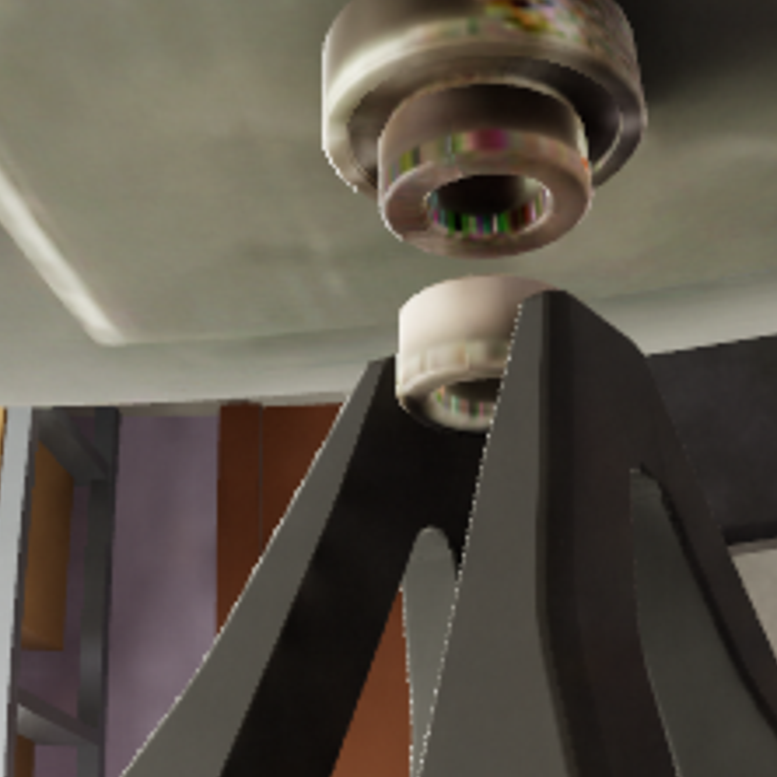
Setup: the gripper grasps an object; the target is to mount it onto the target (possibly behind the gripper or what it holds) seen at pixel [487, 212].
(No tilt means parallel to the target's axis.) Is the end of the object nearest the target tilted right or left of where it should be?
right
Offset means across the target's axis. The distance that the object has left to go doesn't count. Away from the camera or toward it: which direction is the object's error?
Away from the camera.
